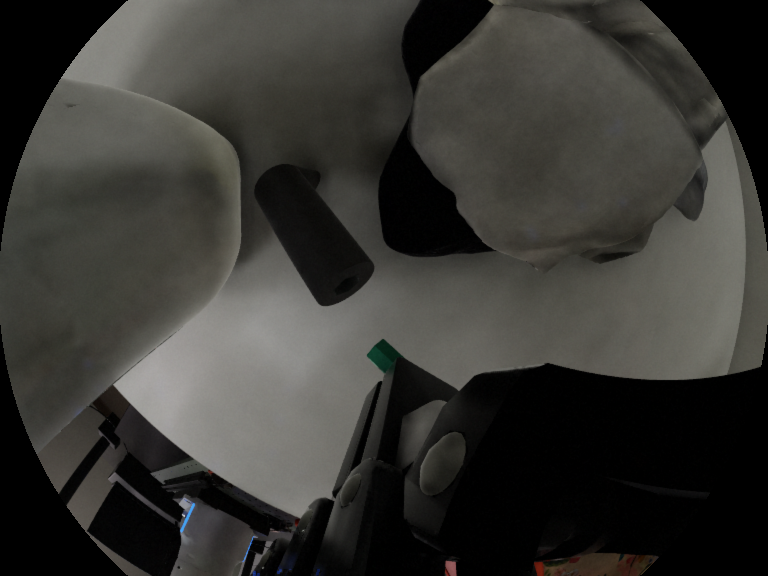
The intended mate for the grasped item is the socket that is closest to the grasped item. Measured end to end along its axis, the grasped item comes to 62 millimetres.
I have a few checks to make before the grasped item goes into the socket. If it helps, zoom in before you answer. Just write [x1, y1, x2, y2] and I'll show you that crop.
[310, 250, 430, 370]
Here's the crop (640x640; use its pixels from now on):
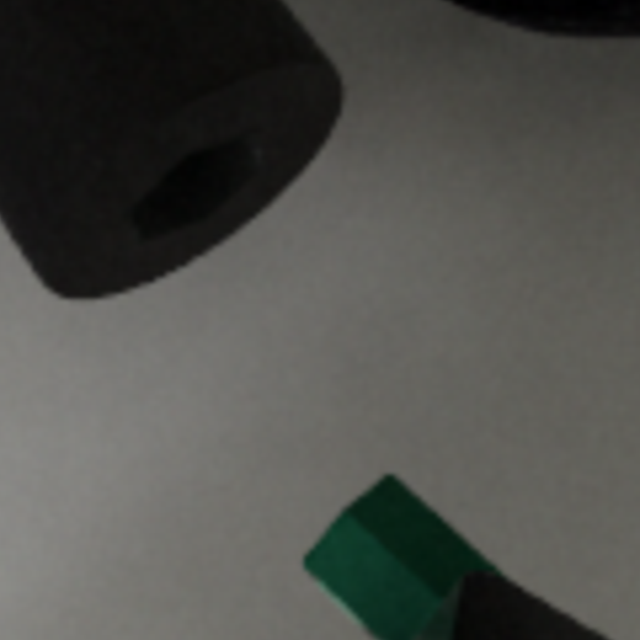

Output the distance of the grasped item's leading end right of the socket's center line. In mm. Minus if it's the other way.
-4.2

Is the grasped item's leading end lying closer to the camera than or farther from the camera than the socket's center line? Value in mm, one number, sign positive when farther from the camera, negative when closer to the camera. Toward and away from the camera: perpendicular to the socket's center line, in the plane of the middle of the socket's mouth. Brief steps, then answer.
Leading end at (345, 522), socket at (197, 188)
Gap along the axis ≈ 18.1 mm
Pushed straight in, it lands at (171, 278)
Its miss has a component of 58.9 px farther from the camera
Scale that way ≈ 6.02 px/mm
Offset = 58.9 / 6.02 = 9.8 mm
Answer: 9.8

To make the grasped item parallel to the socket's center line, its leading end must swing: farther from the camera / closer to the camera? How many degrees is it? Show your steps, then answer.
If it were straight, the grasped item would be seen about 83° from end-on
It's seen about 81° from end-on
Its tail end leans 83 - 81 = 2° closer to the camera, so its leading end points farther from the camera
Answer: 2° closer

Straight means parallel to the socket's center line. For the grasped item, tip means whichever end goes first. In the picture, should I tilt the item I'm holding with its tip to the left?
No

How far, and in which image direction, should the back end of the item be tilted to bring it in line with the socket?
11° to the left

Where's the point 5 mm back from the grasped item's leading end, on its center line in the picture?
(409, 581)

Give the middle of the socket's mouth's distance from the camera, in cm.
7.7 cm

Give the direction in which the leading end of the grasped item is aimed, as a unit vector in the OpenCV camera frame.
[-0.73, -0.63, 0.29]

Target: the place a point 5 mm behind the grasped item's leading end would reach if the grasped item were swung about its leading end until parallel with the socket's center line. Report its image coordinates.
(397, 592)
